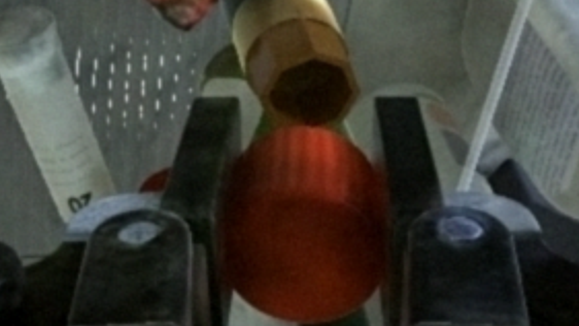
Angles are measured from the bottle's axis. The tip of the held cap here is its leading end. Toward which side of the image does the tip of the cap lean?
Right
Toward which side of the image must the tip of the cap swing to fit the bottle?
Left
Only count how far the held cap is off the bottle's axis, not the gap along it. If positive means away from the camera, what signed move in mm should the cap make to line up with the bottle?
+4 mm
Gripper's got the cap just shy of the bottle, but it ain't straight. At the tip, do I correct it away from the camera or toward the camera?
Toward
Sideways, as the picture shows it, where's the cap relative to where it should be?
Too far left
